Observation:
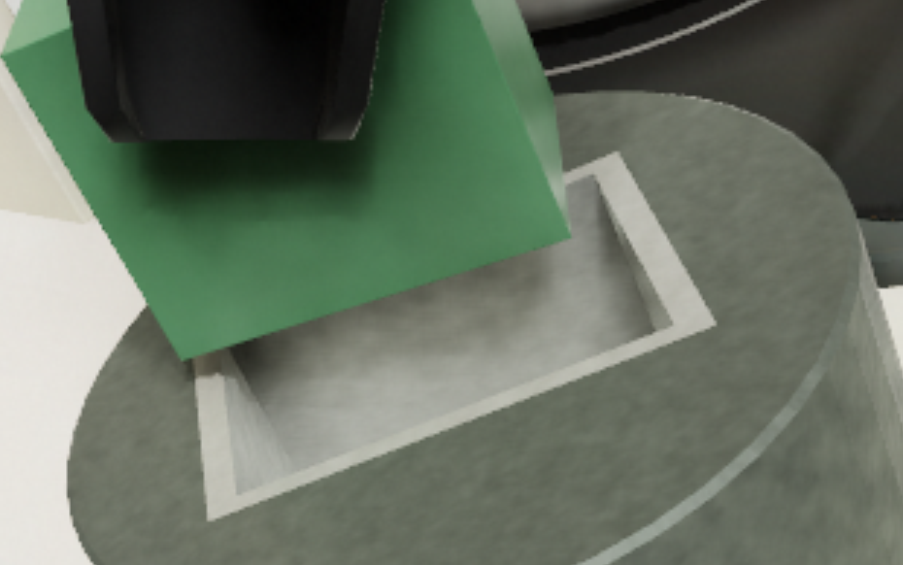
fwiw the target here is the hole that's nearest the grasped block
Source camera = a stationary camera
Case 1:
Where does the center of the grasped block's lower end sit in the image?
x=369, y=226
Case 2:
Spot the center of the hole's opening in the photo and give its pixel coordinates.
x=421, y=328
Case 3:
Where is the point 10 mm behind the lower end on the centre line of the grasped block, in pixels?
x=329, y=146
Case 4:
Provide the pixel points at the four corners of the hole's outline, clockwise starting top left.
x=217, y=331, x=593, y=173, x=674, y=325, x=236, y=496
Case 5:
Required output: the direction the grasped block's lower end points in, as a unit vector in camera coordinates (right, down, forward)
[0.47, 0.74, 0.49]
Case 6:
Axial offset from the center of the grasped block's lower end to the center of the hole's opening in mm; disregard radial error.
4.3 mm
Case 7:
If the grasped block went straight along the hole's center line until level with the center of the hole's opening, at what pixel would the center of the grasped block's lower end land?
x=385, y=259
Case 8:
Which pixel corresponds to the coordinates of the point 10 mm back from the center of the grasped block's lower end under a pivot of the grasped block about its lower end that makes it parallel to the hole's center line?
x=330, y=145
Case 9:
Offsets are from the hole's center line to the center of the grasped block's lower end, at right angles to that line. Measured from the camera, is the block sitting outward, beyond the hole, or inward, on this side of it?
Outward
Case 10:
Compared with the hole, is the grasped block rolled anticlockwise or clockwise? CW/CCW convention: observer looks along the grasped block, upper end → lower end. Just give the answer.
Clockwise
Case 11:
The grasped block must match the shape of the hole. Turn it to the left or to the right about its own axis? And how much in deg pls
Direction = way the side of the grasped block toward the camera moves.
Right, 10°
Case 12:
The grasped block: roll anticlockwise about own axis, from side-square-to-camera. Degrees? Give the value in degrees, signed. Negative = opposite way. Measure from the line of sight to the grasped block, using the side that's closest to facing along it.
-15
